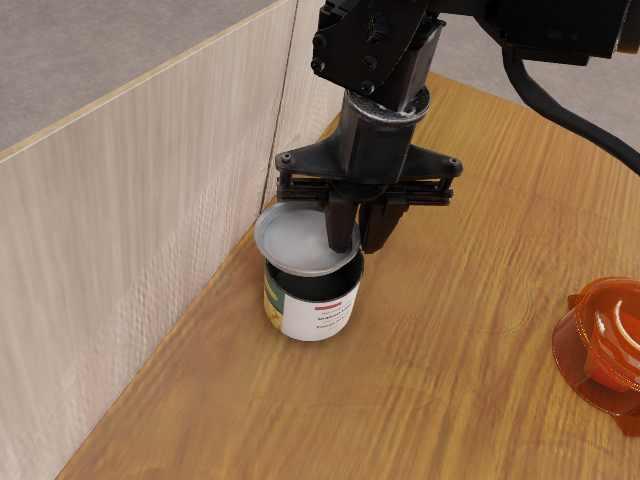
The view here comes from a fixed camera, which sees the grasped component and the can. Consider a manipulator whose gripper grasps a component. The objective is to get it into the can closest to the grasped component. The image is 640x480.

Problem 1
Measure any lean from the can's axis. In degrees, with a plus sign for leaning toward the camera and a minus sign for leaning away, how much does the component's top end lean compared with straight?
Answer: -8.2°
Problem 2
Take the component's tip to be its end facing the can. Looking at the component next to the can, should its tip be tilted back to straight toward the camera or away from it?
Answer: Its tip should be tilted back away from the camera.
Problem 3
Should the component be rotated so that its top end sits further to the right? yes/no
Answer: yes
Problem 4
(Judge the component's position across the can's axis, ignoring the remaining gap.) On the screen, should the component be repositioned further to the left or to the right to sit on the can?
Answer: It should be repositioned further to the right.
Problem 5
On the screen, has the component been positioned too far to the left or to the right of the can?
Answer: It has been positioned too far to the left.
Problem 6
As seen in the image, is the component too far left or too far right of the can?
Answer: Too far left
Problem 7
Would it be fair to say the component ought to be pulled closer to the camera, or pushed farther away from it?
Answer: pulled
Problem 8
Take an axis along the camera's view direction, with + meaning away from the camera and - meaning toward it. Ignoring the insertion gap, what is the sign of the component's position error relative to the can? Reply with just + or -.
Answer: +
